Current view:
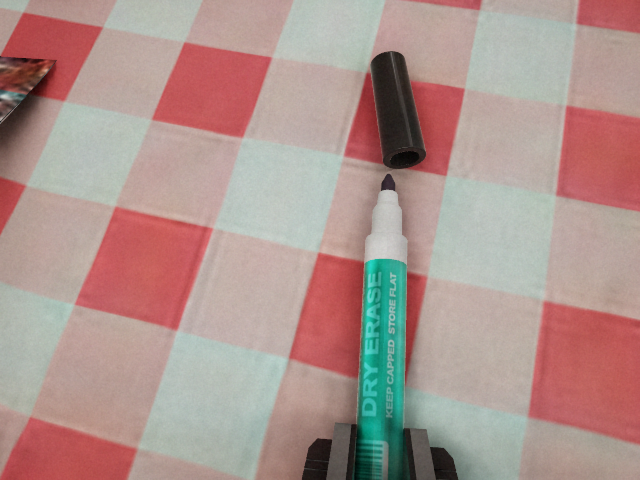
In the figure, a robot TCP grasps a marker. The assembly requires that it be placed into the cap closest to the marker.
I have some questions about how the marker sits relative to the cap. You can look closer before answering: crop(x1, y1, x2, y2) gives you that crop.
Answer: crop(320, 110, 460, 250)
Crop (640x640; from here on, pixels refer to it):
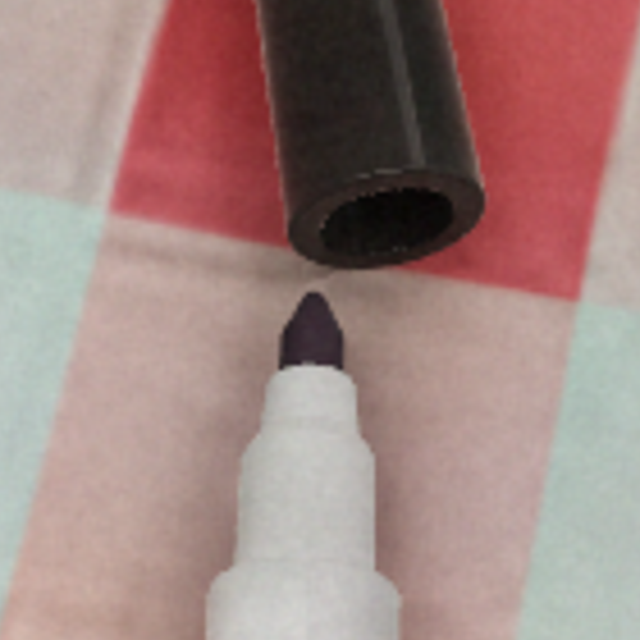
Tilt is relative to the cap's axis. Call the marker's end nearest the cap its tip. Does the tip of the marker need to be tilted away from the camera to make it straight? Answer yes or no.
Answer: no
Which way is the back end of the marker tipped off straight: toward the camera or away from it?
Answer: The back end is tipped toward the camera.
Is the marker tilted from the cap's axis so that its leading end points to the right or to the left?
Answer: Right
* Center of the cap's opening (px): (386,223)
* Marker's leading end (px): (314,293)
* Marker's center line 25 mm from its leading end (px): (304,577)
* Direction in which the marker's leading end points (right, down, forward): [0.08, -0.92, 0.38]
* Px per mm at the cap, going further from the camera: 5.7
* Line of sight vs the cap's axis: 62°
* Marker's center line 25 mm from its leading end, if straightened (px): (360,579)
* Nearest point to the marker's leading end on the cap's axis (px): (397,281)
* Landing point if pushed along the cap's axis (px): (304,235)
